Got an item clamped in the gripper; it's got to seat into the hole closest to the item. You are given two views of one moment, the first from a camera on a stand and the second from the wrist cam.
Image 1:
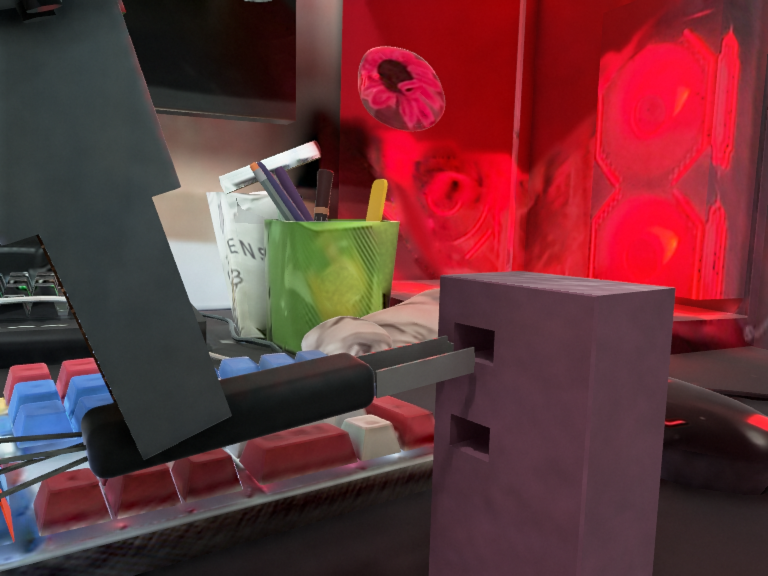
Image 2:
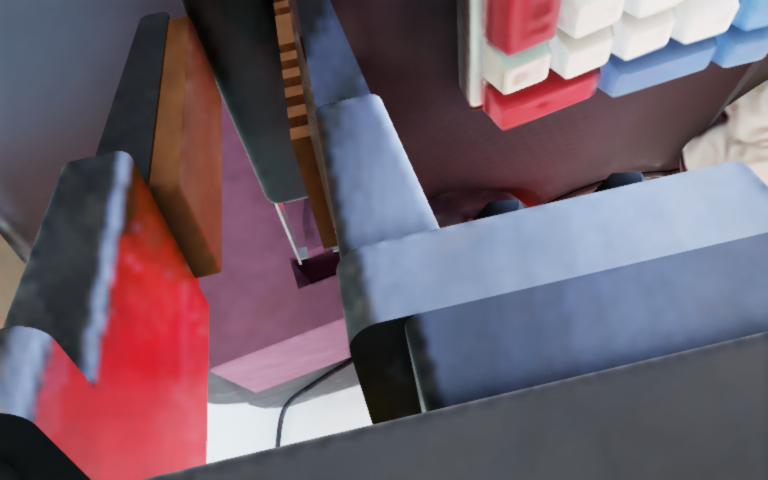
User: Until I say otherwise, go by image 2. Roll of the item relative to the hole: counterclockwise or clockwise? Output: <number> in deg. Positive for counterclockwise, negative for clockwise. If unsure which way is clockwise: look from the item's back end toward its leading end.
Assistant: -5
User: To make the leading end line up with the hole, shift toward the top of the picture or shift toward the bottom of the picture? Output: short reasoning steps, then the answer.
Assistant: Leading end at (320, 249), hole at (319, 263)
Gap along the axis ≈ 2.2 mm
Pushed straight in, it lands at (322, 253)
Its miss has a component of 10.6 px toward the top of the picture
Scale that way ≈ 3.93 px/mm
Offset = 10.6 / 3.93 = 2.7 mm
Final answer: Down
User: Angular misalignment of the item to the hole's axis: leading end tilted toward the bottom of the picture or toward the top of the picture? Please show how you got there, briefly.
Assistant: Leading end at (320, 249)
50 mm back along its center line: (270, 107)
If it were straight, that would be at (240, 144)
The difference has a component of 36.1 px toward the top of the picture
At about 5.07 px/mm, that's 36.1 / 5.07 = 7.1 mm
Its back end leans asin(7.1 / 50) = 8° that way, so its leading end points toward the bottom of the picture
Final answer: Down
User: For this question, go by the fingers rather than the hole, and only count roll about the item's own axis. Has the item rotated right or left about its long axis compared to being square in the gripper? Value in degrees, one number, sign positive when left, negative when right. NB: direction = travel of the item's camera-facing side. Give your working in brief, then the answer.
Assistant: Across its leading end, its midline runs from (298, 255) to (342, 244)
Square in the fingers, that would run from (298, 254) to (342, 244)
So it's rolled about 1° right
Final answer: -1
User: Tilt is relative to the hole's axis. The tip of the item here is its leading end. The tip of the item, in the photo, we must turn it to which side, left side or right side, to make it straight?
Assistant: right
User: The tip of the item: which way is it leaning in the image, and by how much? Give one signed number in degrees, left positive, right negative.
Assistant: 5°
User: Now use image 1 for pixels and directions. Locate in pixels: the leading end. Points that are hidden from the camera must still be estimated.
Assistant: (461, 353)
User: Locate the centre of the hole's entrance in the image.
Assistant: (473, 343)
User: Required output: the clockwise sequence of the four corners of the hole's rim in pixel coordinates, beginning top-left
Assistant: (454, 322), (494, 330), (493, 366), (453, 355)
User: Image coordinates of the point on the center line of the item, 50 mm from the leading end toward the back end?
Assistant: (260, 402)
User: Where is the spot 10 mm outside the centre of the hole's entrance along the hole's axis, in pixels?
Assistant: (442, 348)
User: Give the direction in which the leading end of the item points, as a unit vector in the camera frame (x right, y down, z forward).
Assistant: [0.85, -0.14, 0.50]
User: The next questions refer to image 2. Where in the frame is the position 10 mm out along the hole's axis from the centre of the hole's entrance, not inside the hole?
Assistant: (307, 248)
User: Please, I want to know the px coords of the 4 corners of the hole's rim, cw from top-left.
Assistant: (289, 258), (339, 239), (349, 269), (298, 289)
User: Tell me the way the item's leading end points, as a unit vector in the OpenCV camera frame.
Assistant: [0.09, 0.50, 0.86]
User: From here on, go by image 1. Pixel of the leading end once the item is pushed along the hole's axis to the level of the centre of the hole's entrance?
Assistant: (467, 351)
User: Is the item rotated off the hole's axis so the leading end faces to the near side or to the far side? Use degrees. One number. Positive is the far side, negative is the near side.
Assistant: -9
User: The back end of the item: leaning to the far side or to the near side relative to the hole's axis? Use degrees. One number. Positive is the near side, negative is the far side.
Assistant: -9
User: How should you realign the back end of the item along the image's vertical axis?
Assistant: Tilt it up
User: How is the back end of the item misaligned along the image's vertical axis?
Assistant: Tilted down
